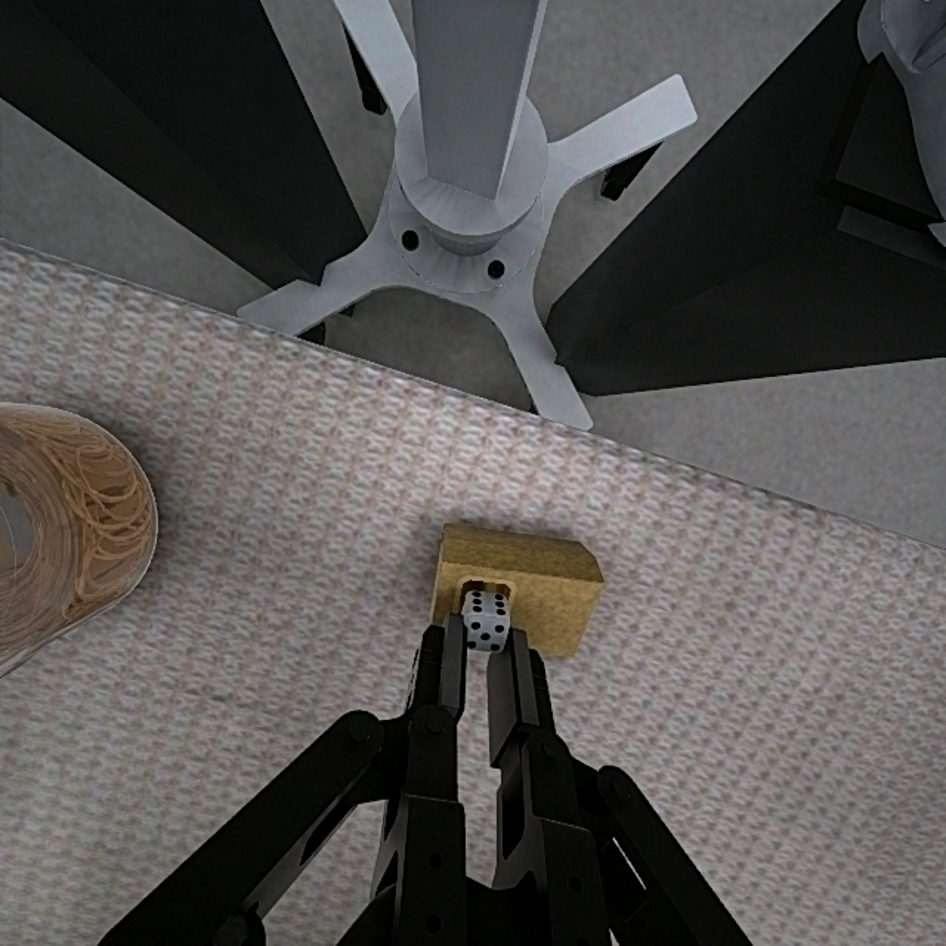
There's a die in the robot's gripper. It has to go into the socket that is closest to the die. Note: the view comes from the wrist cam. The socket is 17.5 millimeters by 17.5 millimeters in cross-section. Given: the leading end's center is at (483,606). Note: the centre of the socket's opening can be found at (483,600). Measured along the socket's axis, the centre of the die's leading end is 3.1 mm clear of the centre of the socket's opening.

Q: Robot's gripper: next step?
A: Swing the die's back end 8° away from the camera, pivoting on its leading end. Then push it straight in.

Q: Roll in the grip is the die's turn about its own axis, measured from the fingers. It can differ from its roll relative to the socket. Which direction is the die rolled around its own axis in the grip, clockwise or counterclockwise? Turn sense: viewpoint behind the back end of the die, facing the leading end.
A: counterclockwise

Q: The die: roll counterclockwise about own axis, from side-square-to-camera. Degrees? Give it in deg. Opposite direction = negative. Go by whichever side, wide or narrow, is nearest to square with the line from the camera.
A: -13

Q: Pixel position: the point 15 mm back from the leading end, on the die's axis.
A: (485,636)

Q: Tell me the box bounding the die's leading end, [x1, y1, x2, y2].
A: [459, 587, 507, 625]

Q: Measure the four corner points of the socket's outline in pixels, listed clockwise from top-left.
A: (463,579), (512,585), (502,619), (456,614)

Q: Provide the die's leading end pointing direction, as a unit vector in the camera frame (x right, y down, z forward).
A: [-0.02, -0.38, 0.93]

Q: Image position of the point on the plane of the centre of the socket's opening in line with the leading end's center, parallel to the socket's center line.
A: (483,600)
